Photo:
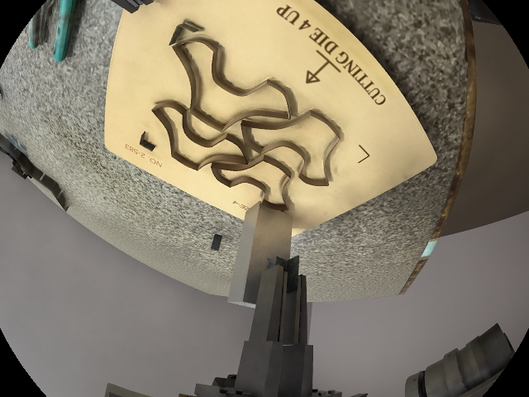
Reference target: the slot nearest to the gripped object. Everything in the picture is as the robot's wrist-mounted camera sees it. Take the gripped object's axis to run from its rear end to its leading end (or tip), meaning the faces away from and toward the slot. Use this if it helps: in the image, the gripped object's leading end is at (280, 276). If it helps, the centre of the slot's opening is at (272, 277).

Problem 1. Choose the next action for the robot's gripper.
Tilt the gripped object's rear end 6° down in the image and 3° towards the camera, pivoting on its leading end. Turn it 4° counterclockwise, as seen from its rear end. Move the gripped object 9.1 mm away from the camera. Then guide it straight in.
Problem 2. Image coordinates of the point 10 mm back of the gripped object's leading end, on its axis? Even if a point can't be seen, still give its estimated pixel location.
(290, 271)
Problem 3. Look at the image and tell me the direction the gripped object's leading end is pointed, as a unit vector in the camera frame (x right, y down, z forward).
[-0.58, 0.51, 0.63]
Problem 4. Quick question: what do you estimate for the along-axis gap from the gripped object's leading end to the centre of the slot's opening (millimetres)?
20.5 mm
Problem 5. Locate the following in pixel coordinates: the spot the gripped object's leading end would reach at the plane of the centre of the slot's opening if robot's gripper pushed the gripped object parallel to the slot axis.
(262, 280)
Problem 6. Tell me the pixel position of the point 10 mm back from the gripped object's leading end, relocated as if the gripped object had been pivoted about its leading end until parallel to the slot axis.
(290, 273)
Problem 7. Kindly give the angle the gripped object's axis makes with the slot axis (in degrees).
6°
